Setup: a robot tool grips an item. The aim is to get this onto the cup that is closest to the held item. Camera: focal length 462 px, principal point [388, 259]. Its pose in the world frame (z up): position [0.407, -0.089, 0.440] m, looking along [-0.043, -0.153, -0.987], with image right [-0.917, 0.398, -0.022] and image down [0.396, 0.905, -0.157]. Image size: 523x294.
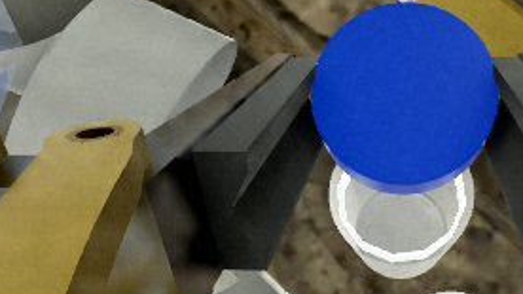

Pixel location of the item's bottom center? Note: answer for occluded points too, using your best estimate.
[404, 108]

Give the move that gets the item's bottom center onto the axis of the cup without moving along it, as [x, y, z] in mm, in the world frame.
[7.1, 14.6, 0.0]

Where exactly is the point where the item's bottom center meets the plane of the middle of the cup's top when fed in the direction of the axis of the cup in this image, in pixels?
[403, 144]

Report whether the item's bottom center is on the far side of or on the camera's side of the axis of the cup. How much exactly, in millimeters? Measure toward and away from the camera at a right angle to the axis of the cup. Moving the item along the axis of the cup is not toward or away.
far side, 16 mm

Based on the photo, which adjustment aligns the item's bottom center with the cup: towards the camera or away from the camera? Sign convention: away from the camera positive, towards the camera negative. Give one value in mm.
-16

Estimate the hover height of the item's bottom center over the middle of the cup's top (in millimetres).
23 mm

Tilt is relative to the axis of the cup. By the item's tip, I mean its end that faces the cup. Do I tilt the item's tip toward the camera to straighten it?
Yes.

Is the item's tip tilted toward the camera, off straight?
No.

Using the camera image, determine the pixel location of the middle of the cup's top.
[401, 194]

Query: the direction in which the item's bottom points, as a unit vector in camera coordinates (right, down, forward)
[0.03, 0.08, 1.00]

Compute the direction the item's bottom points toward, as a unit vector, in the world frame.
[-0.04, -0.07, -1.00]
